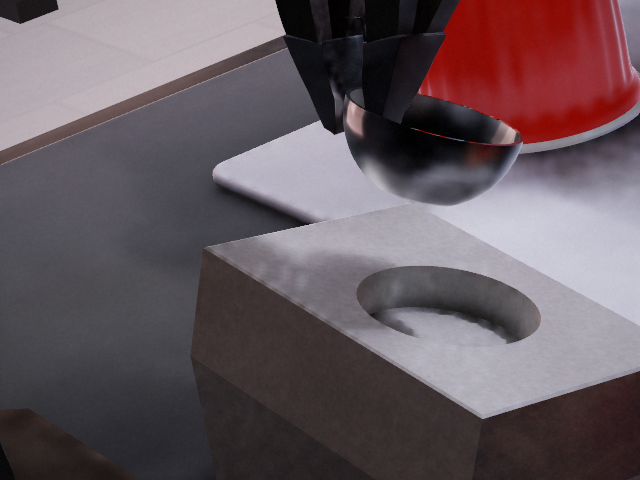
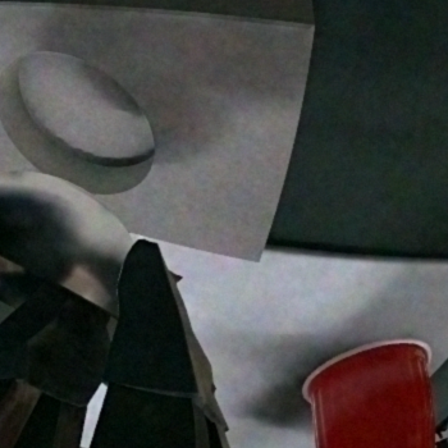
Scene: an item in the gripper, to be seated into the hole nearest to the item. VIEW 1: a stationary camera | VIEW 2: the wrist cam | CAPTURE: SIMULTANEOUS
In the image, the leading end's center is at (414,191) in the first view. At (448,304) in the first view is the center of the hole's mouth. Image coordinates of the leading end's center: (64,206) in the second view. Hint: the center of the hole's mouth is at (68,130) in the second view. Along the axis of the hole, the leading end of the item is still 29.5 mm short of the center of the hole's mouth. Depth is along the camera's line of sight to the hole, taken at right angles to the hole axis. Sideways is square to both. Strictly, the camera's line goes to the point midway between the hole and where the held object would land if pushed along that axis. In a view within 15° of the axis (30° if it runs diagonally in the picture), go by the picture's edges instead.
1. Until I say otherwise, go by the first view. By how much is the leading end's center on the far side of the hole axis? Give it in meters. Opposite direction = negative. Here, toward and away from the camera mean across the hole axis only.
0.0070

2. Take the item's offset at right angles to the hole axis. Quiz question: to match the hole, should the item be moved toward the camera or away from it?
Toward it

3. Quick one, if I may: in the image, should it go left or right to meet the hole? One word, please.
right

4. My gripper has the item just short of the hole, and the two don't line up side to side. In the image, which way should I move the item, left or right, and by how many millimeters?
Right, 14.5 mm

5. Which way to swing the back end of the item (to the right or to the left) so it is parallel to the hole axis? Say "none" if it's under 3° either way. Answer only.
left

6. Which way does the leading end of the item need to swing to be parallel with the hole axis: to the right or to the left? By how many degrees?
right, 6°

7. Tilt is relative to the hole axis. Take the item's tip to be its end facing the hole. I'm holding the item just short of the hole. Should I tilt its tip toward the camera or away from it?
Away from the camera.

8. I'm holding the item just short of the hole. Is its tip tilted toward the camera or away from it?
Toward the camera.
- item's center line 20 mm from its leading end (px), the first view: (432,123)
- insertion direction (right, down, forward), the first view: [-0.13, 0.91, 0.39]
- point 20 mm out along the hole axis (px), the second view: (33,176)
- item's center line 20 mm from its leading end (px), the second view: (24,284)
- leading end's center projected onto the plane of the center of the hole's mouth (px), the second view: (115,127)
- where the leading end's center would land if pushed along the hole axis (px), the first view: (399,286)
